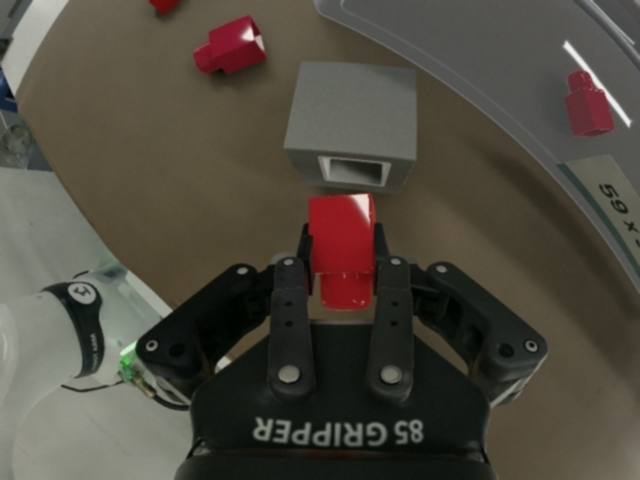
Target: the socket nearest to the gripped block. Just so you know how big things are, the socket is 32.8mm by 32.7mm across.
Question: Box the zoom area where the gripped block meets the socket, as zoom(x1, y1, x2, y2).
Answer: zoom(260, 80, 500, 320)
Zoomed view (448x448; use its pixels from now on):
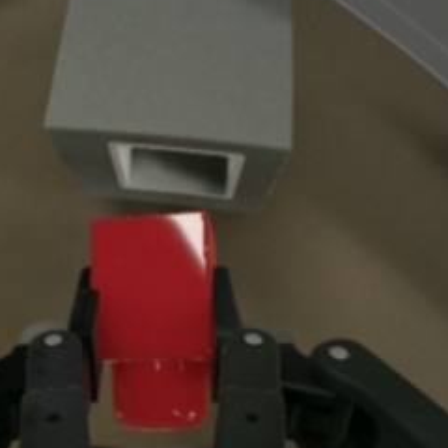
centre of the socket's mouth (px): (176, 172)
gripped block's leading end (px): (157, 231)
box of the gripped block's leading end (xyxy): [90, 210, 215, 247]
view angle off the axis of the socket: 69°
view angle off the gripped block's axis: 74°
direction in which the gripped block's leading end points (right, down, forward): [0.00, -0.99, 0.16]
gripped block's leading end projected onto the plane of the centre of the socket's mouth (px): (164, 173)
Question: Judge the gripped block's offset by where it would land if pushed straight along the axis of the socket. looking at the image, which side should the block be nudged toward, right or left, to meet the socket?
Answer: right
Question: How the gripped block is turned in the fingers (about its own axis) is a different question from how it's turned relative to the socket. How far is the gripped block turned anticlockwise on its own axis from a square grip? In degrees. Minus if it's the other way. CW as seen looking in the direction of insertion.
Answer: 9
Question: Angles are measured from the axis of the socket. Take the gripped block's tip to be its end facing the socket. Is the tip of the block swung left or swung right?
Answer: It's swung left.
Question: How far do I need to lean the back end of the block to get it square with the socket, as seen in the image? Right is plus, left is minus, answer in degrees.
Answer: -8°
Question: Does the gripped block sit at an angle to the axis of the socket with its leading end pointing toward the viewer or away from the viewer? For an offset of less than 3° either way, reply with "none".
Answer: none
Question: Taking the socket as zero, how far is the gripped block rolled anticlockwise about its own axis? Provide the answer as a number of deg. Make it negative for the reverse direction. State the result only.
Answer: 8
